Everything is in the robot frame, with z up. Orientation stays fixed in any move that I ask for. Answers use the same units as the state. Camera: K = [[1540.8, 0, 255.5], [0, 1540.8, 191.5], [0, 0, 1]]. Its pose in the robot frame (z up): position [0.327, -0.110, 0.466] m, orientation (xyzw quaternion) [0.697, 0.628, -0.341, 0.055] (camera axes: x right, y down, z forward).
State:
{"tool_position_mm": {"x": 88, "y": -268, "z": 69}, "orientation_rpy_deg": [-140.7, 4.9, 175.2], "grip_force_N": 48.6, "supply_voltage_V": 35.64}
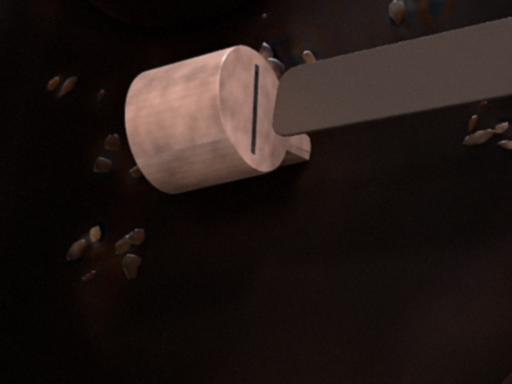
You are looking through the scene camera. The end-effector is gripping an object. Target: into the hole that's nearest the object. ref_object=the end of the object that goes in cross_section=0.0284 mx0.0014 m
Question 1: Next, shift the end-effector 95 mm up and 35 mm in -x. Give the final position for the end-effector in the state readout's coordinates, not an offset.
{"x": 53, "y": -268, "z": 164}
